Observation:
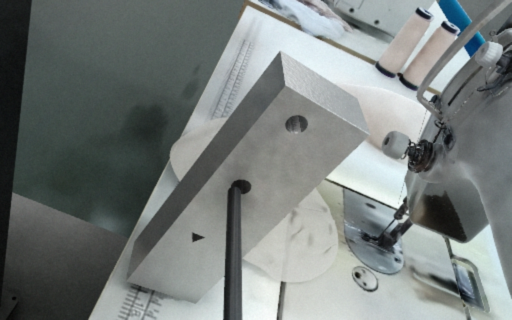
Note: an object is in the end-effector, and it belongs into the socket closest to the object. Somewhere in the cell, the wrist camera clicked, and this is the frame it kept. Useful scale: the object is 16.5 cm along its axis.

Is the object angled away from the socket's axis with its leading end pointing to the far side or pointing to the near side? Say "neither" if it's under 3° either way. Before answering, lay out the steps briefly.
If it were straight, the object would be seen about 44° from end-on
It's seen about 33° from end-on
Its rear end leans 44 - 33 = 11° to the near side, so its leading end points to the far side
Final answer: Far side
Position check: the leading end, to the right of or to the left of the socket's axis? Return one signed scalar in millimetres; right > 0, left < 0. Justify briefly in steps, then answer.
Leading end at (234, 192), socket at (241, 187)
Gap along the axis ≈ 3.4 mm
Pushed straight in, it lands at (234, 187)
Its miss has a component of 7.0 px left
Scale that way ≈ 1.91 px/mm
Offset = 7.0 / 1.91 = 3.7 mm
Final answer: -3.7
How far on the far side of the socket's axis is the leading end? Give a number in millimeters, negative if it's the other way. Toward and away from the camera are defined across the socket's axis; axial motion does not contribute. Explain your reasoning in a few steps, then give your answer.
Leading end at (234, 192), socket at (241, 187)
Gap along the axis ≈ 3.4 mm
Pushed straight in, it lands at (234, 187)
Its miss has a component of 0.7 px to the far side
Scale that way ≈ 1.38 px/mm
Offset = 0.7 / 1.38 = 0.5 mm
Final answer: +0.5
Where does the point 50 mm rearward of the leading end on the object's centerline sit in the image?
(233, 257)
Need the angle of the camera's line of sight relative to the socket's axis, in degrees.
44°
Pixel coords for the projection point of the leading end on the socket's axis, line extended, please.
(241, 191)
